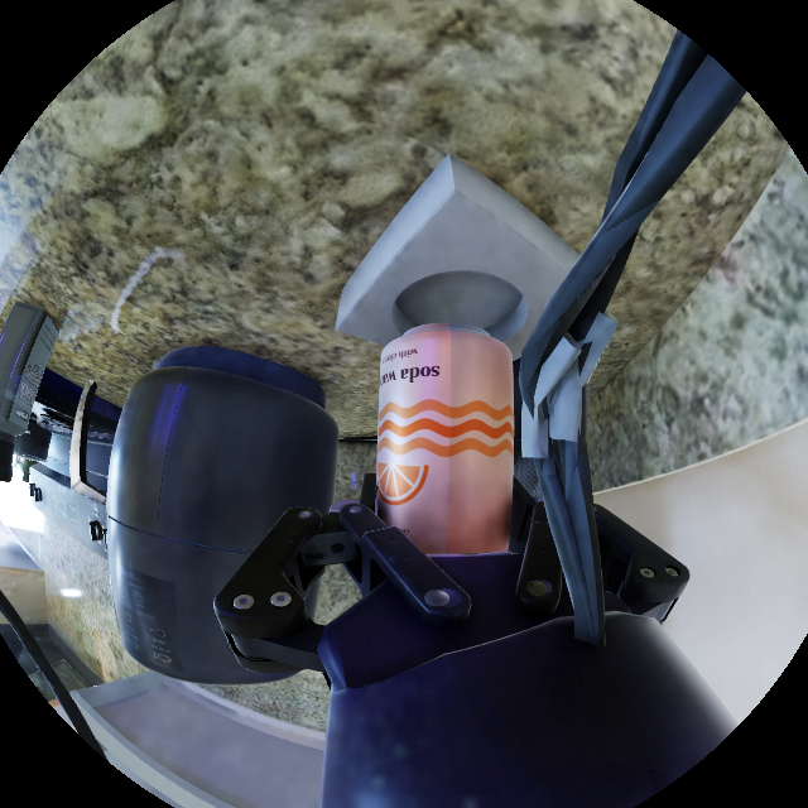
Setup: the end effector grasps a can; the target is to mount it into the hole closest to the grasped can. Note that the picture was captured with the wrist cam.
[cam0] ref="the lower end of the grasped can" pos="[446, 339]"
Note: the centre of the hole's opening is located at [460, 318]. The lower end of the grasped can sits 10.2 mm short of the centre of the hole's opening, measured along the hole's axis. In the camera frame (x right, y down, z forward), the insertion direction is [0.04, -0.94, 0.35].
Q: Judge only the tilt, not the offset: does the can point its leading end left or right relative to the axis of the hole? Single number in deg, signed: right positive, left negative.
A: 1
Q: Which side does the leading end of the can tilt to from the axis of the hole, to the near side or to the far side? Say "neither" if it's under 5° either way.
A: Near side
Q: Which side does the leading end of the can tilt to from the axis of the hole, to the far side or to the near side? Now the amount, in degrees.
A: Near side, 13°
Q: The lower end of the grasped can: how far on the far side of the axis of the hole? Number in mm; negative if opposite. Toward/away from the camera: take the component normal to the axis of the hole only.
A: 4.0
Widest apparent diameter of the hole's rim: 136 px
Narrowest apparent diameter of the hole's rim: 81 px
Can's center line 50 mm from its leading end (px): [445, 437]
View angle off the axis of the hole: 54°
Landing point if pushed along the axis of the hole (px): [446, 322]
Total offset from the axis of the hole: 8.4 mm
